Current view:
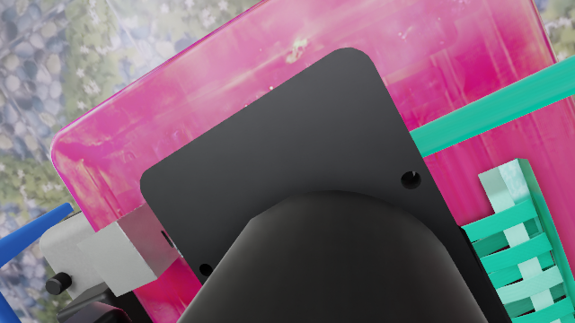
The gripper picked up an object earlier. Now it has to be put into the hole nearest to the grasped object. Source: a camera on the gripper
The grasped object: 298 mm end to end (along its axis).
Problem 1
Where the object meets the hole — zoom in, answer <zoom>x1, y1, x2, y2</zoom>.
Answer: <zoom>110, 200, 210, 300</zoom>
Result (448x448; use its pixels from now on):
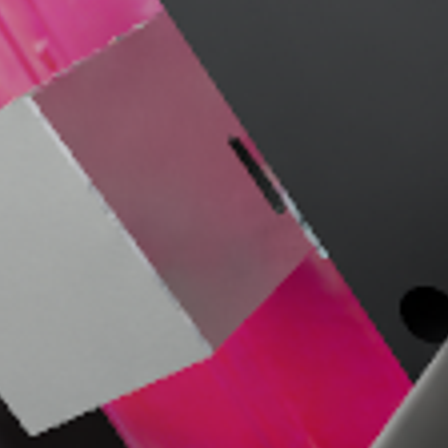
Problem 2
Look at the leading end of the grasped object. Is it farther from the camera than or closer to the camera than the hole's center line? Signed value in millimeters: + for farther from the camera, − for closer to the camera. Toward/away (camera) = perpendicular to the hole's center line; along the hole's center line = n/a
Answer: -2.3
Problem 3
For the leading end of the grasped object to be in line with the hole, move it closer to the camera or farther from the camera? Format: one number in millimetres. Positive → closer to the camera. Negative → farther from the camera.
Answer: -2.3
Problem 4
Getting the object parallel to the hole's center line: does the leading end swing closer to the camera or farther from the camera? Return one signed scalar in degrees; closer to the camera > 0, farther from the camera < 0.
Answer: 3.5
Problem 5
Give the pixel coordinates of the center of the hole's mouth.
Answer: [256, 174]
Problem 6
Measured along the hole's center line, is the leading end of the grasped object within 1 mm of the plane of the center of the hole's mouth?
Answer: No
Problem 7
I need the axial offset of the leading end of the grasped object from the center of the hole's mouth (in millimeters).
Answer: 7.0 mm
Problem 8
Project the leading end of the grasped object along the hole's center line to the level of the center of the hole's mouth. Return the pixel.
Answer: [271, 235]
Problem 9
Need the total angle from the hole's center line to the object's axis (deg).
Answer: 3.7°
